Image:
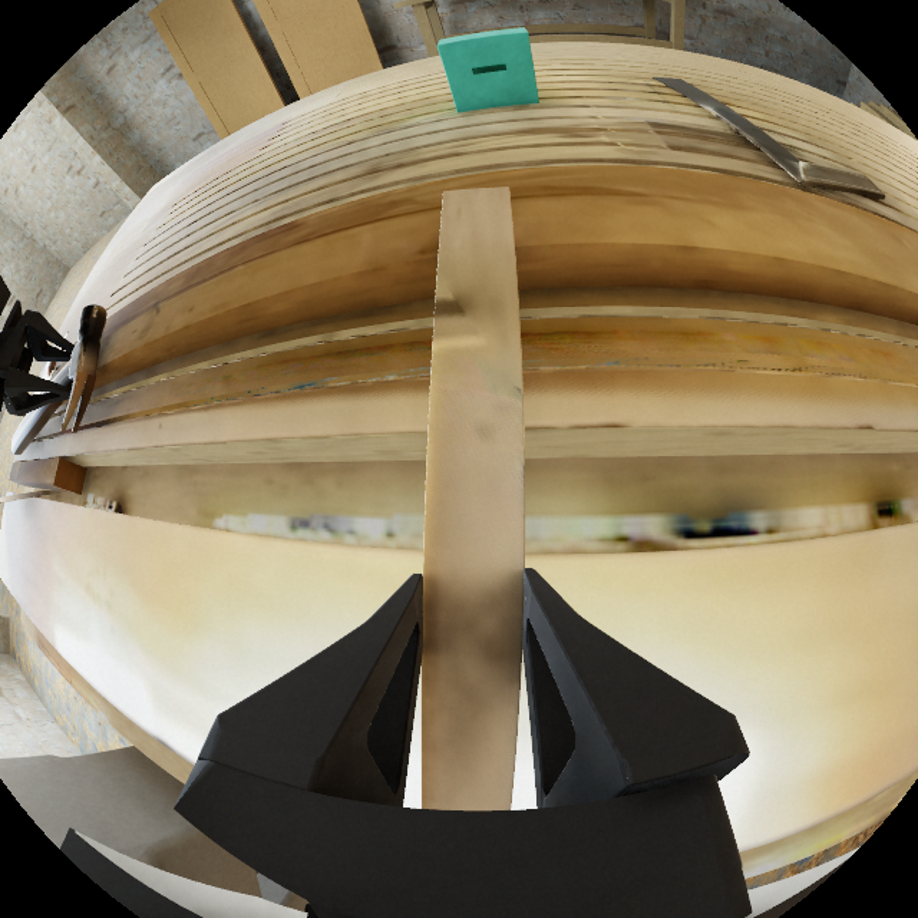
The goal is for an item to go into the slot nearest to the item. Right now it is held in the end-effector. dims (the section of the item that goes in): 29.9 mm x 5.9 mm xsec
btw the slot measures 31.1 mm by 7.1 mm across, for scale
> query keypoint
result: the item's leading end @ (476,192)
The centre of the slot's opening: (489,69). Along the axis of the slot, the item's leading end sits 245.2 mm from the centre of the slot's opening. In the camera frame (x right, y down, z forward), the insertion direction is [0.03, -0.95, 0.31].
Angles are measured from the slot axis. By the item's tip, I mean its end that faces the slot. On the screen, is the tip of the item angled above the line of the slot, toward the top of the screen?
Yes
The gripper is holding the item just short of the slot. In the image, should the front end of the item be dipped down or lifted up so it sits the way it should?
down
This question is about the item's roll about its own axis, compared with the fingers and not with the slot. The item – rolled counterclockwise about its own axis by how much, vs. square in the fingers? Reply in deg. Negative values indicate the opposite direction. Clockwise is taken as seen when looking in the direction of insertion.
7
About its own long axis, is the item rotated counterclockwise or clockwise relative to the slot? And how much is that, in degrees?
clockwise, 4°
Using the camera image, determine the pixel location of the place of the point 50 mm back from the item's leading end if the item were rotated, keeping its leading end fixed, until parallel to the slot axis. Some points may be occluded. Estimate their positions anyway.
(476,262)
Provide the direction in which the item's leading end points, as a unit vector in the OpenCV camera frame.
[0.02, -0.98, 0.22]
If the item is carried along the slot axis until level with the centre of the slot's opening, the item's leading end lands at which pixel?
(476,68)
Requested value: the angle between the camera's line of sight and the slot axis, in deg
14°
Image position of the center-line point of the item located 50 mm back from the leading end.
(477,270)
